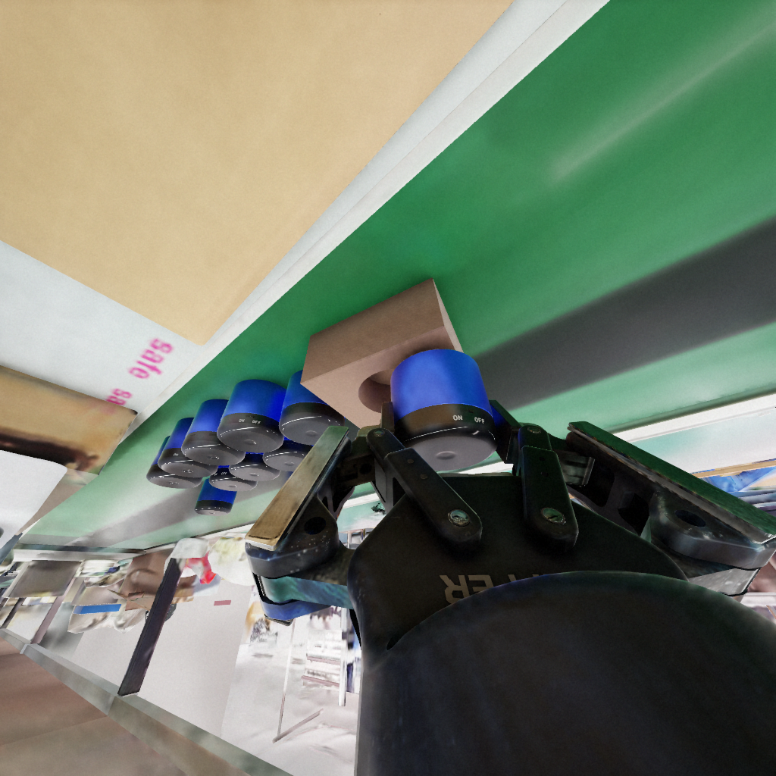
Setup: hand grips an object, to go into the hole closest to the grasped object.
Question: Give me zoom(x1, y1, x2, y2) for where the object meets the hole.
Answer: zoom(320, 230, 580, 490)
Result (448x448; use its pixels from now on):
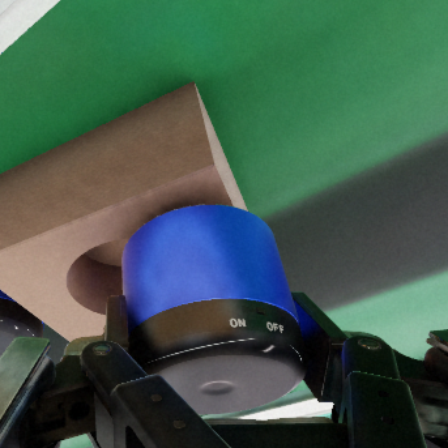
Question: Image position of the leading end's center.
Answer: [197, 257]
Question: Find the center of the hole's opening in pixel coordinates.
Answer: [134, 282]
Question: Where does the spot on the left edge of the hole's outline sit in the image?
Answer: [67, 290]
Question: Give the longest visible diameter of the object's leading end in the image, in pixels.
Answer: 154 px
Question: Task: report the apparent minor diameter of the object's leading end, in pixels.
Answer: 94 px
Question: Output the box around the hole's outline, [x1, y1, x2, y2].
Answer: [66, 237, 202, 317]
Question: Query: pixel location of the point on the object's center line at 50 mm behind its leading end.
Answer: [215, 377]
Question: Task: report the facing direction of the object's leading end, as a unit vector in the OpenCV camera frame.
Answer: [-0.01, -0.80, 0.60]
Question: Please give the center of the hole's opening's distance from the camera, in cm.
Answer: 19.8 cm
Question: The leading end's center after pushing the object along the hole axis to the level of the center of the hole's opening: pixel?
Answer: [195, 246]
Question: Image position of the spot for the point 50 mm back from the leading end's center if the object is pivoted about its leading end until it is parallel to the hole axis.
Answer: [218, 377]
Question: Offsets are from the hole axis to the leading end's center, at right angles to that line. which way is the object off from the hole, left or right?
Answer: right
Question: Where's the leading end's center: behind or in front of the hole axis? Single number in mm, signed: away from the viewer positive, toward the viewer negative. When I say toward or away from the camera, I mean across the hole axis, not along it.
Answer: -19.9
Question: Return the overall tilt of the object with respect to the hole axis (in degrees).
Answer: 1 deg
